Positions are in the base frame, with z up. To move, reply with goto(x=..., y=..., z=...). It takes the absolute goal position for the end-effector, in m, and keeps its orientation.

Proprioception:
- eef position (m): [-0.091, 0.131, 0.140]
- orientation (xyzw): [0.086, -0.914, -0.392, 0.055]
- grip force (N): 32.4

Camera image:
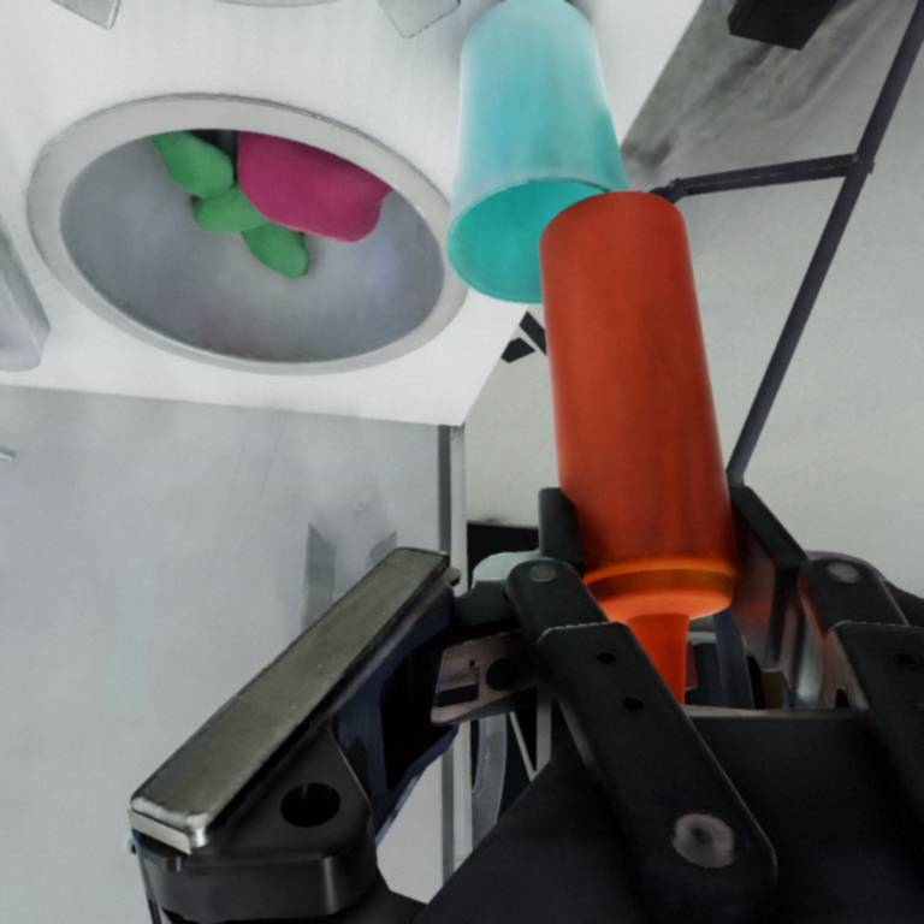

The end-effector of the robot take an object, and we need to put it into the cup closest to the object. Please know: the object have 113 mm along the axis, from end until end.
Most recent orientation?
[0.086, -0.914, -0.392, 0.055]

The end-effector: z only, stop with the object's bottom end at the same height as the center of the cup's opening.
goto(x=-0.091, y=0.131, z=0.140)

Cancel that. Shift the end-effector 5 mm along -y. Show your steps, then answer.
Now at [-0.091, 0.131, 0.140]
Move by [0.000, -0.005, 0.000]
x: -0.091 + 0.000 = -0.091
y: 0.131 - 0.005 = 0.126
z: 0.140 + 0.000 = 0.140
Final answer: goto(x=-0.091, y=0.126, z=0.140)
